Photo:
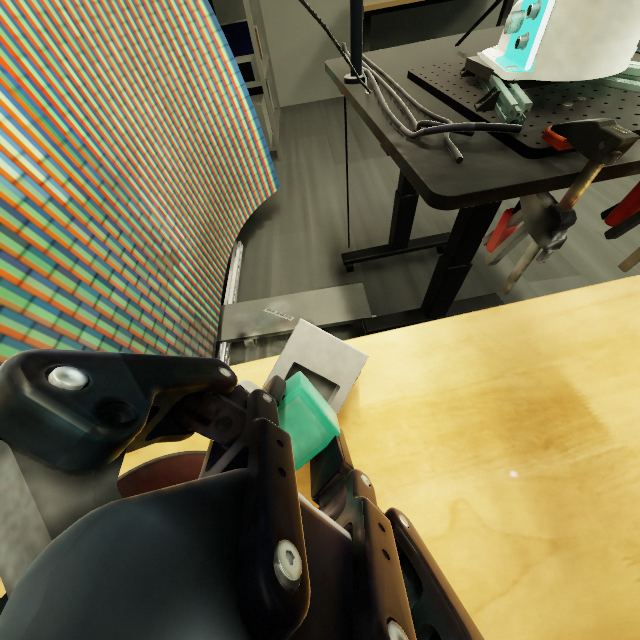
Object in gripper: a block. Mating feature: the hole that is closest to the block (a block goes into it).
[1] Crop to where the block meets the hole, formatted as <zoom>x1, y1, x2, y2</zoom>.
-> <zoom>200, 300, 380, 480</zoom>
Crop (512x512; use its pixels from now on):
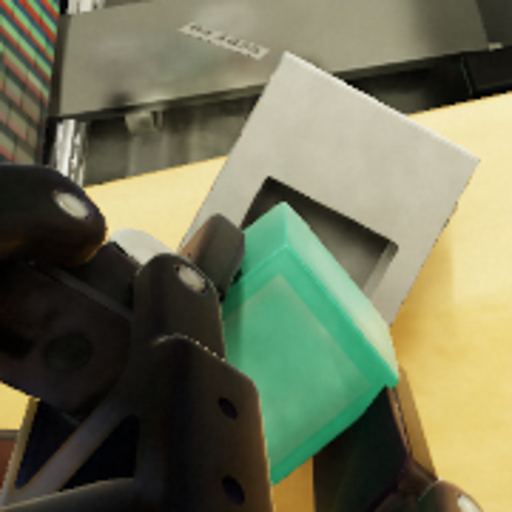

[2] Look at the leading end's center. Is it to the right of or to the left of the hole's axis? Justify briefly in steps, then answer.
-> Leading end at (275, 309), hole at (300, 272)
Gap along the axis ≈ 32.2 mm
Pushed straight in, it lands at (283, 264)
Its miss has a component of 17.1 px left
Scale that way ≈ 3.88 px/mm
Offset = 17.1 / 3.88 = 4.4 mm
=> Left

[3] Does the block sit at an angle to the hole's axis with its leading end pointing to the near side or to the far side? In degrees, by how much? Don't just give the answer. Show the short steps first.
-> Leading end at (275, 309)
20 mm back along its center line: (270, 354)
If it were straight, that would be at (267, 349)
The difference has a component of 4.9 px to the far side
At about 5.46 px/mm, that's 4.9 / 5.46 = 0.9 mm
Its rear end leans asin(0.9 / 20) = 3° that way, so its leading end points to the near side
=> Near side, 3°

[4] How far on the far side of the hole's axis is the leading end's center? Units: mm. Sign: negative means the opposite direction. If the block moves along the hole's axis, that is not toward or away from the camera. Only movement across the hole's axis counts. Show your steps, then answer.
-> Leading end at (275, 309), hole at (300, 272)
Gap along the axis ≈ 32.2 mm
Pushed straight in, it lands at (283, 264)
Its miss has a component of 4.8 px to the near side
Scale that way ≈ 3.89 px/mm
Offset = 4.8 / 3.89 = 1.2 mm
=> -1.2

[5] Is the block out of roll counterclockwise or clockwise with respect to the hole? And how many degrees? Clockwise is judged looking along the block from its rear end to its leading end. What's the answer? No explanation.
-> Clockwise, 23°

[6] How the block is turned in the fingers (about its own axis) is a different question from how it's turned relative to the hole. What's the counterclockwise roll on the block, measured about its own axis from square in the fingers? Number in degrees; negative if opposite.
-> -10

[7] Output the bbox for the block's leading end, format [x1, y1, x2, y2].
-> [160, 196, 388, 421]

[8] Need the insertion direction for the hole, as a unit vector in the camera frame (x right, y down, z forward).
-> [-0.03, 0.00, 1.00]

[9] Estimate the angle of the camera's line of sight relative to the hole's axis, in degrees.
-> 17°

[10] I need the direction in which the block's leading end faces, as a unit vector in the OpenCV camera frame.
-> [-0.05, -0.05, 1.00]

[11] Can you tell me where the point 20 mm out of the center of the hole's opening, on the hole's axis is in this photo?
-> (297, 298)

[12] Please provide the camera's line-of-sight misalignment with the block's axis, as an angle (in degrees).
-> 23°

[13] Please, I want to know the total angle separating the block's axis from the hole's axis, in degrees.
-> 3°
